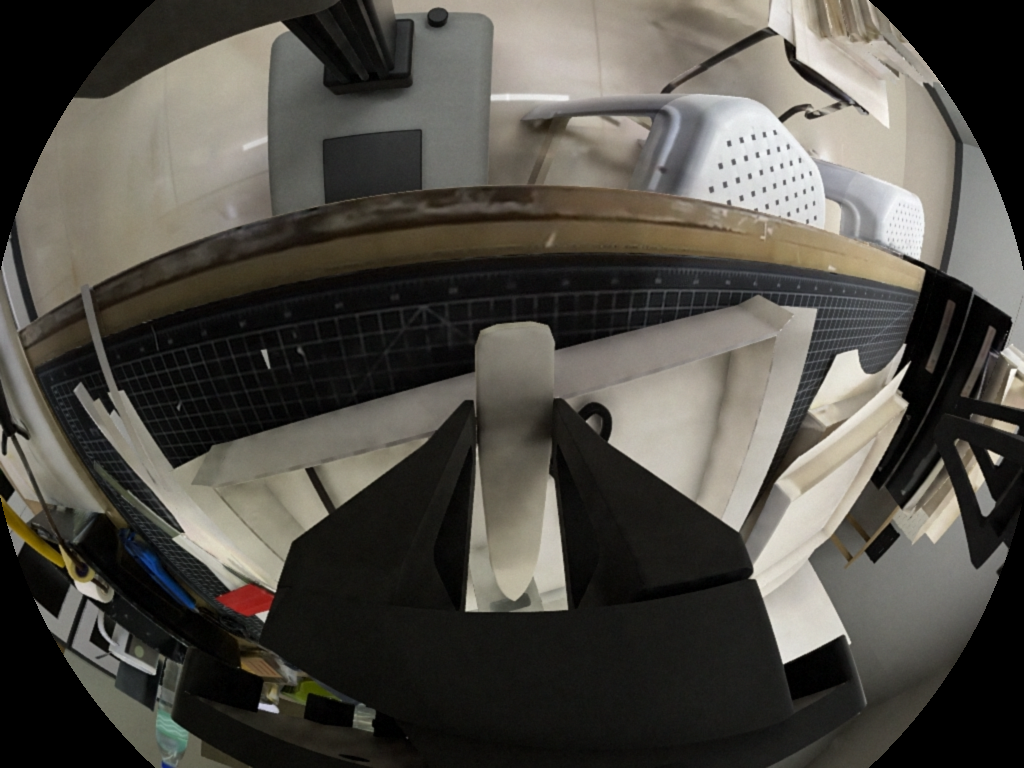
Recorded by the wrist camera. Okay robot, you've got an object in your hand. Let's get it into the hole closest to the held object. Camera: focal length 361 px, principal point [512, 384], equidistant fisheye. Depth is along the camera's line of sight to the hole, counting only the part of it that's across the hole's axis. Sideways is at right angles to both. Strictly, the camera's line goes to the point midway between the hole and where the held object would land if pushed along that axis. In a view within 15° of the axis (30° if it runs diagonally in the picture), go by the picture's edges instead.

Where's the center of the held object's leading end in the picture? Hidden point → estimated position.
[513, 598]

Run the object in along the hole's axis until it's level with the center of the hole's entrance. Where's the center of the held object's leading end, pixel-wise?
[516, 602]

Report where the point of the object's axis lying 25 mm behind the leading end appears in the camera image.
[514, 583]

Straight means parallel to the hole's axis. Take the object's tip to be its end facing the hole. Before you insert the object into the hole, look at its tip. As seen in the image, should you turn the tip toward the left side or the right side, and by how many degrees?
The right side, 9 degrees

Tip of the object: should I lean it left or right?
Right.

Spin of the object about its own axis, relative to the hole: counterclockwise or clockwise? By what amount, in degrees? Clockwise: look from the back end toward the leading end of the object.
3° clockwise

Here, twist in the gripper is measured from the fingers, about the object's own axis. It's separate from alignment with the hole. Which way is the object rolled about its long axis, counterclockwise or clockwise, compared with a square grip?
counterclockwise

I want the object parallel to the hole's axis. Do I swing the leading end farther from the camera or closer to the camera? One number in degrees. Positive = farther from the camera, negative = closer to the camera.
-5

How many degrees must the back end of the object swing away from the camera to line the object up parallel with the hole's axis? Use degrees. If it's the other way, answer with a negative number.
5

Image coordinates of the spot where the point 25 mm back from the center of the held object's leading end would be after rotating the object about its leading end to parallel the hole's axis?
[506, 583]

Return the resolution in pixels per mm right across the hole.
1.5

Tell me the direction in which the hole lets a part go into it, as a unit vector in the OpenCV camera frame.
[0.17, 0.82, 0.55]

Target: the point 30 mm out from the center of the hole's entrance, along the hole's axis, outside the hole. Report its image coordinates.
[500, 587]

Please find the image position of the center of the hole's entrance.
[510, 604]
